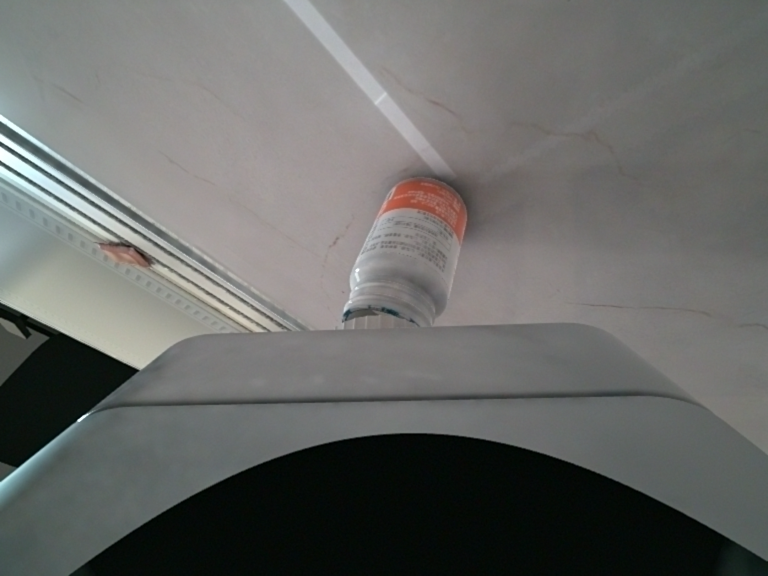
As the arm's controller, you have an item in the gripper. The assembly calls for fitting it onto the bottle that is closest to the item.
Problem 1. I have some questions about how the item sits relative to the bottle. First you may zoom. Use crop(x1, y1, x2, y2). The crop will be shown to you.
crop(280, 280, 480, 480)
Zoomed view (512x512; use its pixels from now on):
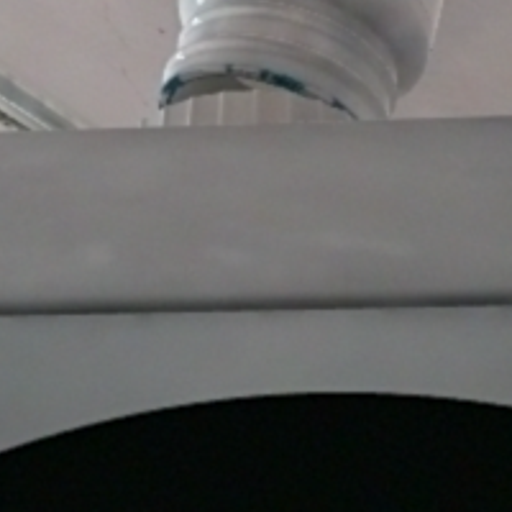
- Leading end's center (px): (252, 179)
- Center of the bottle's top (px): (264, 138)
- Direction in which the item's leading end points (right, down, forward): [0.01, -0.71, 0.70]
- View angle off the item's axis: 55 degrees
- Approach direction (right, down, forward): [0.29, -0.77, 0.57]
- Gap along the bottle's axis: 8.1 mm
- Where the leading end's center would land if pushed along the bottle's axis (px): (268, 134)

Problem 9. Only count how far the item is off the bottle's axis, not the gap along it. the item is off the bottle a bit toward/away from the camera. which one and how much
toward, 1.6 mm

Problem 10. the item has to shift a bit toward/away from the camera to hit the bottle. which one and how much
away, 1.6 mm

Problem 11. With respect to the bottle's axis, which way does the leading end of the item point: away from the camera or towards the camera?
Away

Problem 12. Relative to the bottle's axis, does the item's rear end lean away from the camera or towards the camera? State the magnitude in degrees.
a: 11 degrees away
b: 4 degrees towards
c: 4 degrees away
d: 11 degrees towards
d

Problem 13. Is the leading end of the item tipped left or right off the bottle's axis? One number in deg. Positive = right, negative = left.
-15

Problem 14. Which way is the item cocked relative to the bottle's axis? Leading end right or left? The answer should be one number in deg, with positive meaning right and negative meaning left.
-15
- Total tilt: 18 degrees
